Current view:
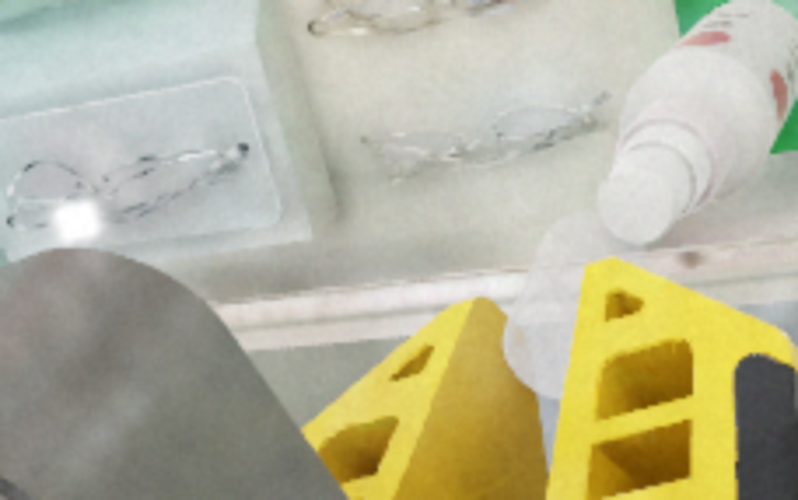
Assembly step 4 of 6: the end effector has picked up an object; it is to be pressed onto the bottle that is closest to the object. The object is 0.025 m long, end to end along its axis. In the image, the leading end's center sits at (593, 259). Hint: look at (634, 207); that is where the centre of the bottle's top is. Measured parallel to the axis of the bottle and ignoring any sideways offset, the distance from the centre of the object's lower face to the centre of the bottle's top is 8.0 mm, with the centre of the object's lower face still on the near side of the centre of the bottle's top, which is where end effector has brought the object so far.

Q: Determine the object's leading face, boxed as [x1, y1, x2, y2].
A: [540, 211, 648, 306]
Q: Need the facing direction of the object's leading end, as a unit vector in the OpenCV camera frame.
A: [0.18, -0.42, 0.89]
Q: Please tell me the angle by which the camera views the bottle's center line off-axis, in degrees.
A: 24.6 degrees
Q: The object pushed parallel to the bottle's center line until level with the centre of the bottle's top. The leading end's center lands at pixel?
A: (608, 240)
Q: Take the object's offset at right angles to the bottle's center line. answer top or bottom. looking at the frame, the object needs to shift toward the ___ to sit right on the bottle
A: top
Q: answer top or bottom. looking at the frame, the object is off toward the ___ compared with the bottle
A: bottom
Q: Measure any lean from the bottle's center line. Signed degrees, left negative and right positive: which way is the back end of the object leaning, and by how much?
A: +6.3°
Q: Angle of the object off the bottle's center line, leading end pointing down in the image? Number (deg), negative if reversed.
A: -7.3
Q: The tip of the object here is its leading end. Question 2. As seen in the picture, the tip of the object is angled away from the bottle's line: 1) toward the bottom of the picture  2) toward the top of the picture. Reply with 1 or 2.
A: 2
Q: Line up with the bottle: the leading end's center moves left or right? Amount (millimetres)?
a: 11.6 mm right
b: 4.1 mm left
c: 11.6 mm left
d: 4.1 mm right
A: d
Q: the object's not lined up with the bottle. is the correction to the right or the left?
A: to the right
